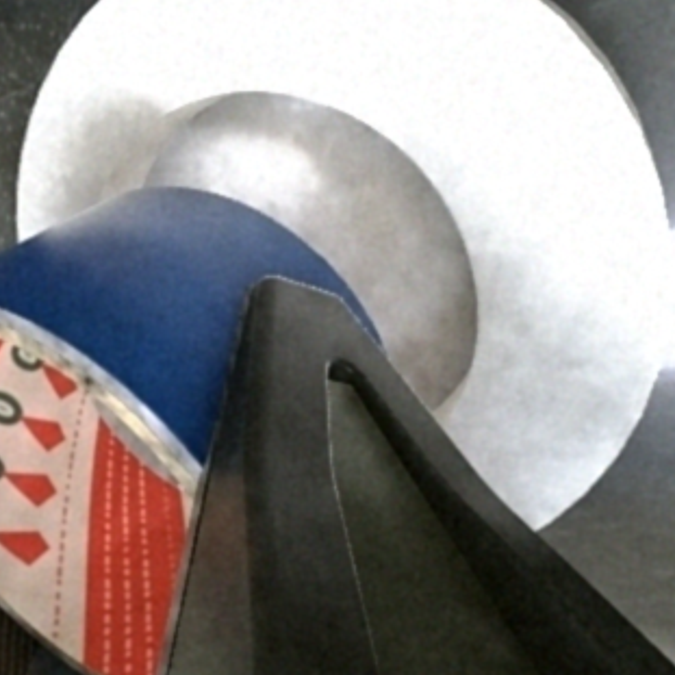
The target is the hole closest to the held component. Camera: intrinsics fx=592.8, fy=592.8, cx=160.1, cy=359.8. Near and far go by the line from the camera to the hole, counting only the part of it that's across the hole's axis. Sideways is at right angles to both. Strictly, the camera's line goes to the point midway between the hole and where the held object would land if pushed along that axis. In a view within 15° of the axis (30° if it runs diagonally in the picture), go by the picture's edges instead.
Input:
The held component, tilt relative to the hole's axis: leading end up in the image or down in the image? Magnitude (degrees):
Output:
3° up
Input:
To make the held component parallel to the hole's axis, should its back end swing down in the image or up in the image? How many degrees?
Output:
3° up
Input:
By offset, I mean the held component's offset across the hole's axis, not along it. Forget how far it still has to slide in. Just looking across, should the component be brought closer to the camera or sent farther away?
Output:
closer
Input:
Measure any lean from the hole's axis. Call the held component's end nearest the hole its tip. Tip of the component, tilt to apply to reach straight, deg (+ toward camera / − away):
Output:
-4°
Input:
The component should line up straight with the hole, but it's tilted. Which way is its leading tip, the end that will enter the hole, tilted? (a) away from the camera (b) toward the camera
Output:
b
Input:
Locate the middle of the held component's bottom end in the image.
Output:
[197, 379]
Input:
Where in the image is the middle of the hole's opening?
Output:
[248, 313]
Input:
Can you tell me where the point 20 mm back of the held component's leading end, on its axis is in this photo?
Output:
[144, 433]
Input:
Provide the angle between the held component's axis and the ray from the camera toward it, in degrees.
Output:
46
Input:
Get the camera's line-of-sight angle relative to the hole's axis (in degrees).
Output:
34
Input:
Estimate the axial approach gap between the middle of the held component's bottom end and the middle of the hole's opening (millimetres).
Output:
7.7
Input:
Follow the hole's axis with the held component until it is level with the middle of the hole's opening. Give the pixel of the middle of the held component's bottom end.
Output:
[215, 364]
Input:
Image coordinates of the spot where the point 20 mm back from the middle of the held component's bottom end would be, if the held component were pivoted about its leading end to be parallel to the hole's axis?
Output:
[144, 426]
